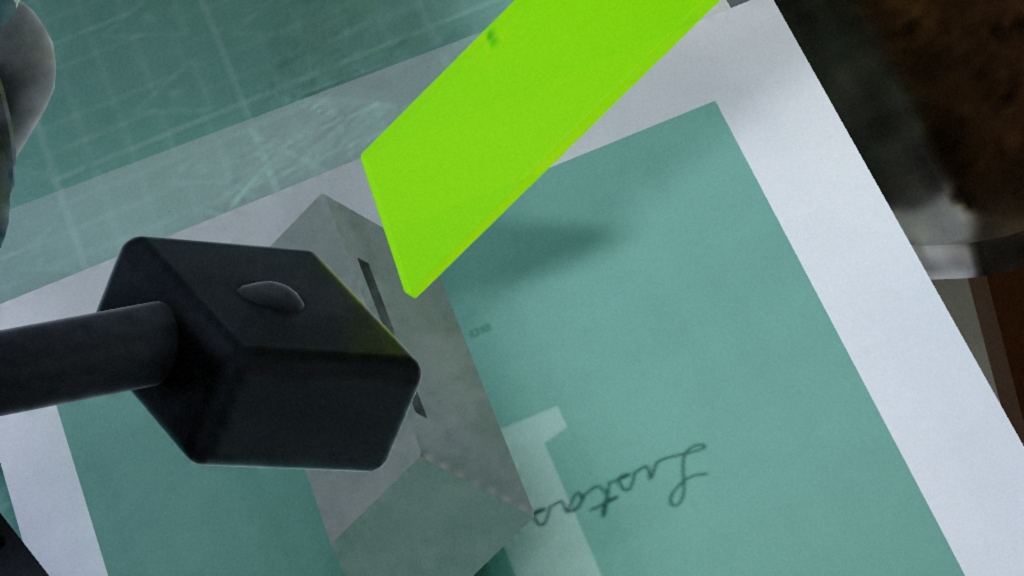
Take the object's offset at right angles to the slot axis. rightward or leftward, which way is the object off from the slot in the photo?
leftward
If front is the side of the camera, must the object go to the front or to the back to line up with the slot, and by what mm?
To the front, 22 mm.
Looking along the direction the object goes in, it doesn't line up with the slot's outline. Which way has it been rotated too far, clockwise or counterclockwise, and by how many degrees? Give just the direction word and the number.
clockwise 3.8
